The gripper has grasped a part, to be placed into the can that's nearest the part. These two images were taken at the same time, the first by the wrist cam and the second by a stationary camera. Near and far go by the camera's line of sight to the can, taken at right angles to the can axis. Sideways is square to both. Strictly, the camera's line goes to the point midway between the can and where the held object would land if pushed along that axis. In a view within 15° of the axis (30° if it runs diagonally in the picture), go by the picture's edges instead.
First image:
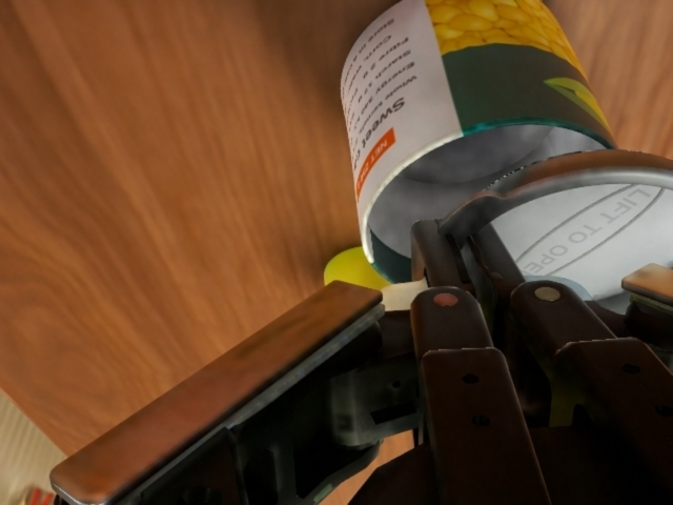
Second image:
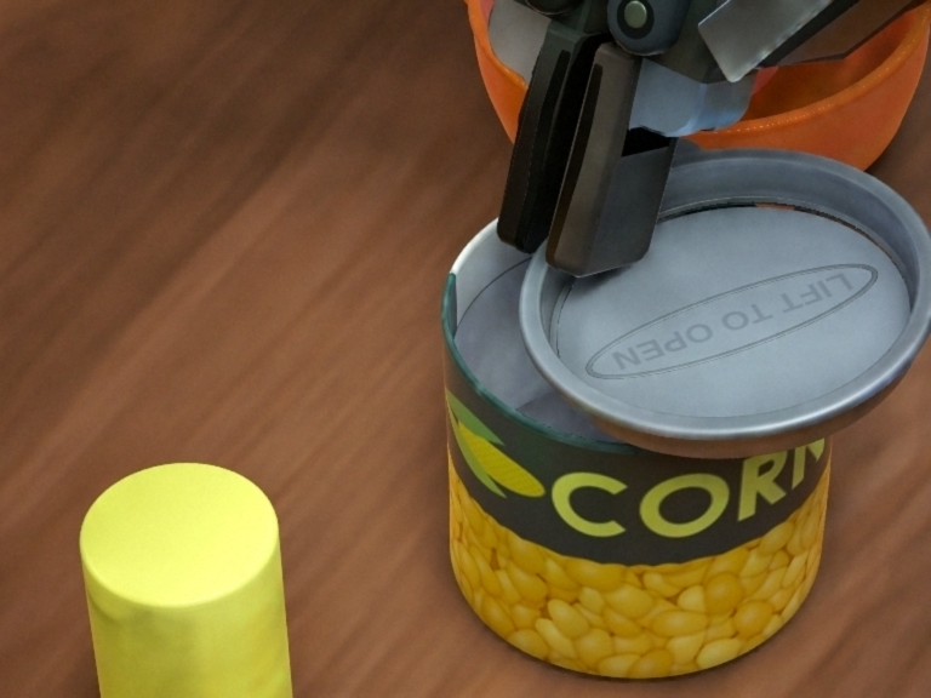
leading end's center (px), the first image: [575, 234]
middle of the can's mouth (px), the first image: [496, 223]
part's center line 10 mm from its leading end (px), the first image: [583, 269]
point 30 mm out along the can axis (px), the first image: [527, 327]
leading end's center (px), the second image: [732, 329]
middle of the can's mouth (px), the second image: [640, 308]
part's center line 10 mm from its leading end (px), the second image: [727, 281]
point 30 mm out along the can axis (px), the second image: [643, 166]
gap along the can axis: 5.3 mm
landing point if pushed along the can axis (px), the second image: [731, 353]
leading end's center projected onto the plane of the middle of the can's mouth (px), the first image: [569, 218]
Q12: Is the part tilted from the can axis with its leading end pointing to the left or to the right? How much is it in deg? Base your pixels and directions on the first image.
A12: 7° right
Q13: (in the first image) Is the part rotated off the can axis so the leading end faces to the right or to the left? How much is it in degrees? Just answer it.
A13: 7° right
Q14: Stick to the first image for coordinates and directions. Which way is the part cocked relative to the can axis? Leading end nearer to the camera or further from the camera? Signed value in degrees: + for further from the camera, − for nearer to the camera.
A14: -1
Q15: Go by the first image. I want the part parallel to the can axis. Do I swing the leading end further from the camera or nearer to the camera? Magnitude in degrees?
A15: 1° further
